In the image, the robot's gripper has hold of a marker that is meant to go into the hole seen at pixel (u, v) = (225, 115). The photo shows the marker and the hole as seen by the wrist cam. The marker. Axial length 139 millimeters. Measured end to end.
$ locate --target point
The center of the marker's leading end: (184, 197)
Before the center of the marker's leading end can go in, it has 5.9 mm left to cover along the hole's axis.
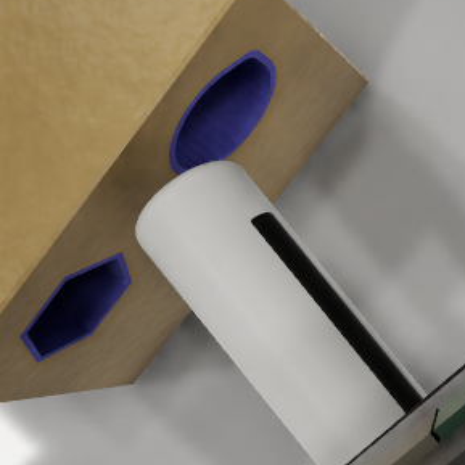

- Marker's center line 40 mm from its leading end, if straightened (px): (410, 390)
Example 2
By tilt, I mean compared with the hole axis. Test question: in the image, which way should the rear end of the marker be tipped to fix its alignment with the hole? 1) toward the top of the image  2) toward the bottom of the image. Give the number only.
1
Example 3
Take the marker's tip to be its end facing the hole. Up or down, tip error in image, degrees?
Up 10°
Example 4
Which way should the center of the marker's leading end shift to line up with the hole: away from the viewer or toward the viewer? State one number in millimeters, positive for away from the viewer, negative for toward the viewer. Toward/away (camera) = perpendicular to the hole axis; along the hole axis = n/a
6
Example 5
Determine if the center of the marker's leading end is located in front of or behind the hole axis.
In front
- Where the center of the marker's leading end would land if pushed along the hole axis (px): (151, 169)
